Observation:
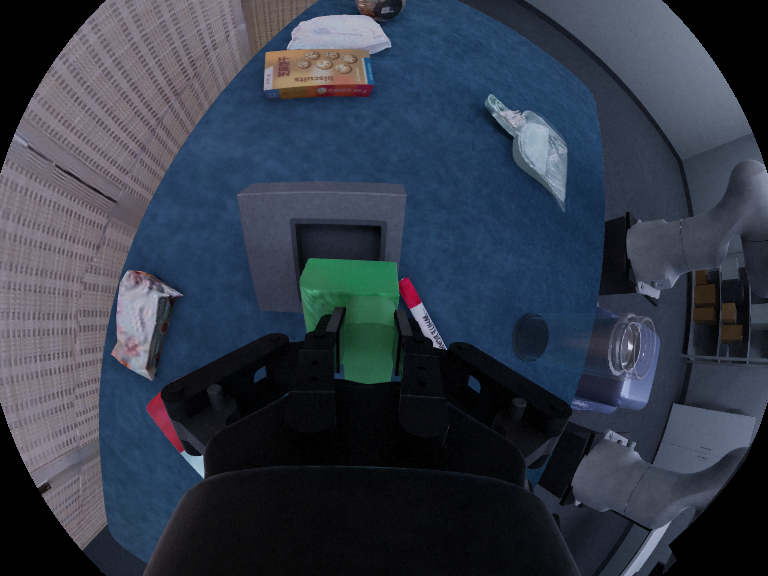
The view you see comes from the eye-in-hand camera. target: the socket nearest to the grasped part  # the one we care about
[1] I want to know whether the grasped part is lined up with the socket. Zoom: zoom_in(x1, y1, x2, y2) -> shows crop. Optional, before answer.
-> zoom_in(260, 190, 460, 390)
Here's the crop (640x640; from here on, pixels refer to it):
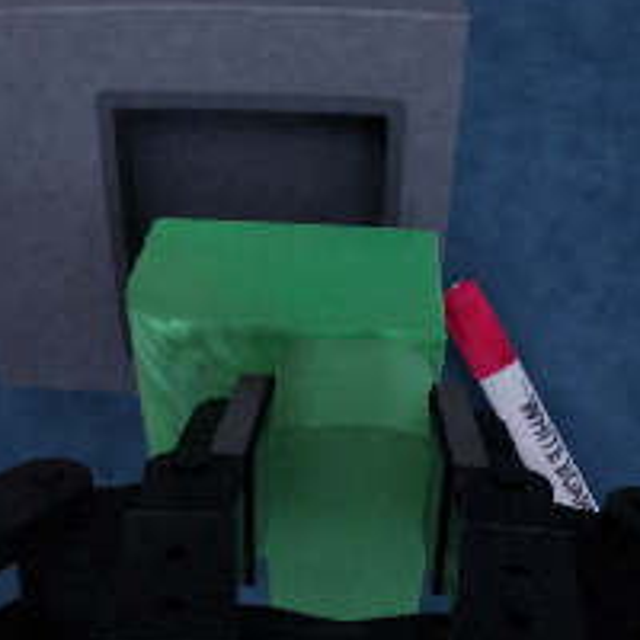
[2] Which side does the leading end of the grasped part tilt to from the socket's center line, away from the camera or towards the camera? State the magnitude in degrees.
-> 0 degrees
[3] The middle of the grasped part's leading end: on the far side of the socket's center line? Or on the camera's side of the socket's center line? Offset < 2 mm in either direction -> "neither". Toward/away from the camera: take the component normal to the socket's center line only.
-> far side
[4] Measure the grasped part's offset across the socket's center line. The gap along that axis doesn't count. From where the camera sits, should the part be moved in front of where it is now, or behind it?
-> in front
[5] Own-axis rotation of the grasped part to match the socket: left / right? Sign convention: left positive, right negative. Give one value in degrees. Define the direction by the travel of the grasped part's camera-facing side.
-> 0
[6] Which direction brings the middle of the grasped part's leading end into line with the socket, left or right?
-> left
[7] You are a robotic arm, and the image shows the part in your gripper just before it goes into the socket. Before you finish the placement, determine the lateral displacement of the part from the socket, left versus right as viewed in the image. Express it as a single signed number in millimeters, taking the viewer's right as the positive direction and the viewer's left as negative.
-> +14 mm
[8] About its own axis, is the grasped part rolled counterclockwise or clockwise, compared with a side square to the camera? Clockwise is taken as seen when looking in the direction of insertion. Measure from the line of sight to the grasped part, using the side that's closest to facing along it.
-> counterclockwise
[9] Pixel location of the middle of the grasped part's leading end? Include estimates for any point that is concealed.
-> (293, 343)
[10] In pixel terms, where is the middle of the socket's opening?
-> (250, 239)
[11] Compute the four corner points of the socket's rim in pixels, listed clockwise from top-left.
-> (111, 107), (389, 114), (373, 355), (137, 346)
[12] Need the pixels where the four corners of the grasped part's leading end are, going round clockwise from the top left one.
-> (153, 215), (437, 227), (413, 450), (177, 438)
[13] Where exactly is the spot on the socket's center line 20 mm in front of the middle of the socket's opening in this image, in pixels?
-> (240, 286)
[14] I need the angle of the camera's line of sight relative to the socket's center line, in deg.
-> 31 degrees
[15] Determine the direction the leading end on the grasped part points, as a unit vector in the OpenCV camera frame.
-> [-0.01, -0.58, 0.81]
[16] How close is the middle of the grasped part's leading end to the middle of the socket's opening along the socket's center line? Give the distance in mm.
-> 22 mm
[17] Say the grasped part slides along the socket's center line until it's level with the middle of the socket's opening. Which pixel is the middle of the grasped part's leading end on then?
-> (299, 290)
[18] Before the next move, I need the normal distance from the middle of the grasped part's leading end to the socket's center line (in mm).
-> 18 mm
